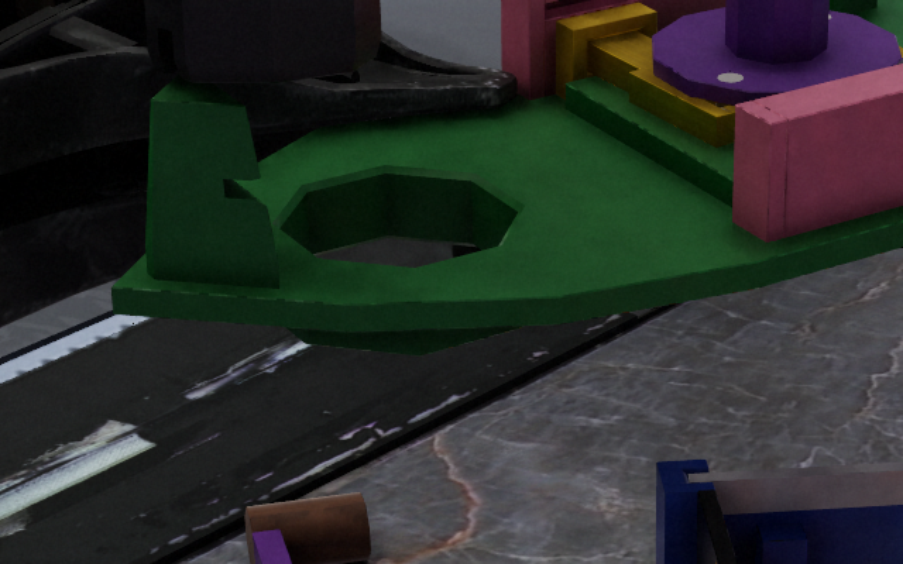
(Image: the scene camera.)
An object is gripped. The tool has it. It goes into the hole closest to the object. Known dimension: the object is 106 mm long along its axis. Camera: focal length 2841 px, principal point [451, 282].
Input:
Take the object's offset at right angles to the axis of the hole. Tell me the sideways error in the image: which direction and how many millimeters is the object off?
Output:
Left, 25 mm

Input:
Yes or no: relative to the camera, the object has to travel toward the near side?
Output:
No

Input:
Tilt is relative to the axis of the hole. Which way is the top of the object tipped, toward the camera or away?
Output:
away

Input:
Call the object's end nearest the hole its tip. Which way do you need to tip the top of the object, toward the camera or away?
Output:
toward

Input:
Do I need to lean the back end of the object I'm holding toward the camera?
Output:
Yes.
